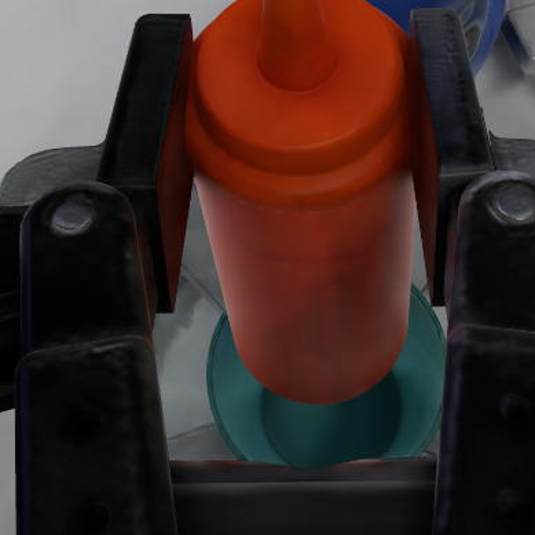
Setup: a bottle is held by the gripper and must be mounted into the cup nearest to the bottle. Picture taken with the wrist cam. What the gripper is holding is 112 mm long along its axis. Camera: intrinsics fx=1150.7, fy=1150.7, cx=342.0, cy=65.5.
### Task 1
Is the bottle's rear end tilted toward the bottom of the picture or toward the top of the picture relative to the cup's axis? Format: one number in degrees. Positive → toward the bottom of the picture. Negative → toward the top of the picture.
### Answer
-11
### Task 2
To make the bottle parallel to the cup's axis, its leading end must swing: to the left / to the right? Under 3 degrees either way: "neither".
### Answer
neither
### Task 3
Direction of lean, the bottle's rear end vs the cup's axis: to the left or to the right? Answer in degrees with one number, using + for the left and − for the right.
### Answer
1
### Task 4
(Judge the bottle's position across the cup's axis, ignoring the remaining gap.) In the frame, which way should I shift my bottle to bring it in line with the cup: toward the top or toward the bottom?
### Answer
bottom
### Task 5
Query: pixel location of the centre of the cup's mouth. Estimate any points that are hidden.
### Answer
(328, 368)
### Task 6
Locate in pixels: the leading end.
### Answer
(320, 319)
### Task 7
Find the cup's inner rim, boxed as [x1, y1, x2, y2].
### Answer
[212, 254, 444, 492]
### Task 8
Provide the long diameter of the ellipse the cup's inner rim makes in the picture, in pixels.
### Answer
238
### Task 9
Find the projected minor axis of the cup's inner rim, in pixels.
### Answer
231
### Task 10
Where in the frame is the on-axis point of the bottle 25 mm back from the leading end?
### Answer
(315, 268)
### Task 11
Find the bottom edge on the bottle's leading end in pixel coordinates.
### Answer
(318, 406)
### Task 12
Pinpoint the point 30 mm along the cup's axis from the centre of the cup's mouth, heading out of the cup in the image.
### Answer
(325, 344)
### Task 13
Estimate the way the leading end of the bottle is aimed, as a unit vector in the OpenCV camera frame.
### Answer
[0.02, 0.55, 0.83]
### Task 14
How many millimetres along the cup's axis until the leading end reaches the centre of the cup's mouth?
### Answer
Can't tell exactly when looking along the axis: probably 0 to 9 mm. A look from the side would settle it.
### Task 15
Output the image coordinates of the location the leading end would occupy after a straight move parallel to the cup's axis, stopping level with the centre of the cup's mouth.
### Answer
(320, 322)
